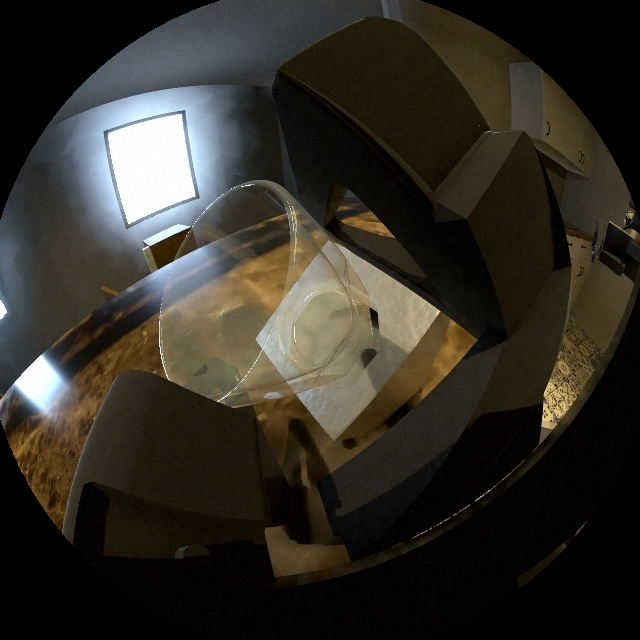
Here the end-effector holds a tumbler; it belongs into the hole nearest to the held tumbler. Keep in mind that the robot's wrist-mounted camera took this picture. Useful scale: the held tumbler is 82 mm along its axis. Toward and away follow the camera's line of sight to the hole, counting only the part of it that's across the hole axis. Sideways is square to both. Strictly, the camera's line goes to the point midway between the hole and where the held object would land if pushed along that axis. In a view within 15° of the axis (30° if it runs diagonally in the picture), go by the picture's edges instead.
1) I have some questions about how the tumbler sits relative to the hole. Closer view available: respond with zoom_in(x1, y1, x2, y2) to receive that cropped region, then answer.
zoom_in(60, 130, 410, 480)
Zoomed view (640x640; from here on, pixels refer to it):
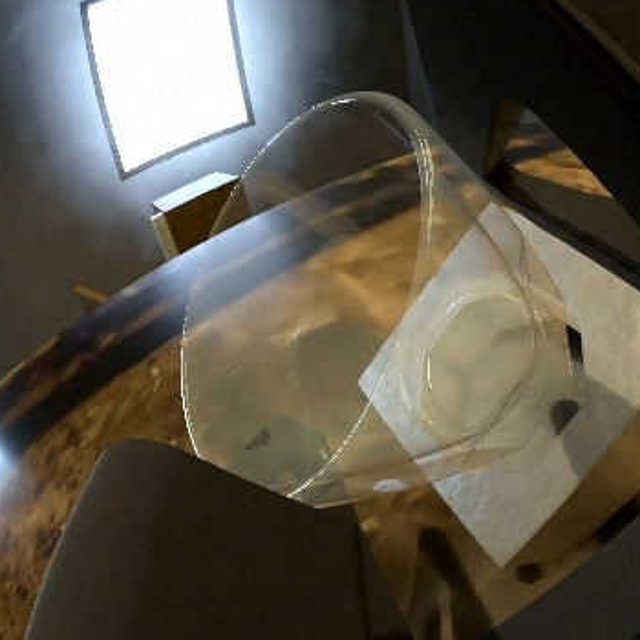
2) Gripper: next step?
Tilt the tumbler's tail end 6.2 degrees toward the top of the picture and 6.7 degrees away from the viewer, pivoting on its leading end. Shift the tumbler 4 mm toward the bottom of the picture and 5 mm away from the viewer. Then slide it straight in.
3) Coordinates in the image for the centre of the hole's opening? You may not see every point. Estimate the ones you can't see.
(494, 376)
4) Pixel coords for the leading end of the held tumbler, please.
(485, 359)
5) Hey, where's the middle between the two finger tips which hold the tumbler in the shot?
(374, 310)
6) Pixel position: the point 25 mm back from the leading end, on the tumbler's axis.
(440, 343)
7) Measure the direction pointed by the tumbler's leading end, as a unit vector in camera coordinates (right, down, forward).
[0.51, 0.19, 0.84]
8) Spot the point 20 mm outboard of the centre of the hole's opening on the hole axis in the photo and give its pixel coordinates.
(463, 359)
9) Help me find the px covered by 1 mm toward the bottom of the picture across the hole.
2.8
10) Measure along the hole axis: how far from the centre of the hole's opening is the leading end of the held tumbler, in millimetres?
16 mm
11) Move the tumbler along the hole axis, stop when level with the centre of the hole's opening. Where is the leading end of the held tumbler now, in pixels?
(509, 373)
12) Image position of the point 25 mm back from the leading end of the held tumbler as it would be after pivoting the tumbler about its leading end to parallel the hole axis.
(438, 331)
